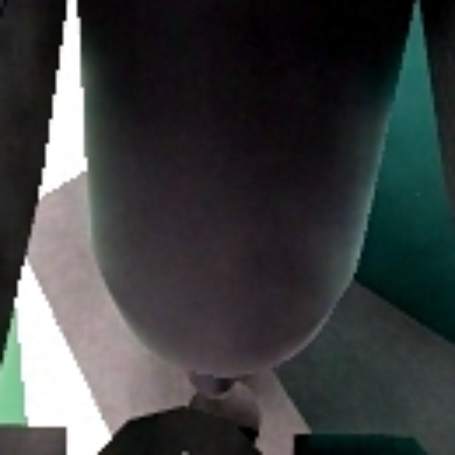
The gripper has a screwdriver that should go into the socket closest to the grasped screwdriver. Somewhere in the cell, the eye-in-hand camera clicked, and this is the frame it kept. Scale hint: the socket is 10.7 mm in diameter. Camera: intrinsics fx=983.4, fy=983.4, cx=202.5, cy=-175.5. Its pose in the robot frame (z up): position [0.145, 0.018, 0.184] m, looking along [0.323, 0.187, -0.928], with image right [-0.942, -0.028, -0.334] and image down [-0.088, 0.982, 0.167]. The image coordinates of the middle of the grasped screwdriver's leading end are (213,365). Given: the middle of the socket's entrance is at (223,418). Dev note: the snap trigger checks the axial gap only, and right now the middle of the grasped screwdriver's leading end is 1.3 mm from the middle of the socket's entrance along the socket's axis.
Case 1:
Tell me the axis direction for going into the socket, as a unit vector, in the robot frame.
[0.00, 0.87, -0.49]

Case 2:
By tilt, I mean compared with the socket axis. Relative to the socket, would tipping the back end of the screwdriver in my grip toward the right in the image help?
No

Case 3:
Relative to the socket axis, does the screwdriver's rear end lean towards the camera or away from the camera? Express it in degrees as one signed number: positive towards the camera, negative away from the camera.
-1

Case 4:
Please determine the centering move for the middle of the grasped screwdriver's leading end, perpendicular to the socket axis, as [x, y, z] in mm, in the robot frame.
[-3.2, 2.9, 5.1]

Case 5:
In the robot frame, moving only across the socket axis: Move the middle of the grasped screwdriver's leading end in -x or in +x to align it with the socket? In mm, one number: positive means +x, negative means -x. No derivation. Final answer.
-3

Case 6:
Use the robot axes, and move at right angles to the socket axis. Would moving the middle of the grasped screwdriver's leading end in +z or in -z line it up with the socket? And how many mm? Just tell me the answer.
5 mm +z

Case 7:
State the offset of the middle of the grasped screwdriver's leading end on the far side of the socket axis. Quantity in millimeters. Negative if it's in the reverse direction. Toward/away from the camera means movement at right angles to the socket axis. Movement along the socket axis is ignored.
7
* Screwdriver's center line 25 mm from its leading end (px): (221,267)
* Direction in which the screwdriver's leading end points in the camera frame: [-0.04, 0.83, 0.56]
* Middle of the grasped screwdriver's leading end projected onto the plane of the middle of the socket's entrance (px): (214,369)
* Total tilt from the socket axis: 11°
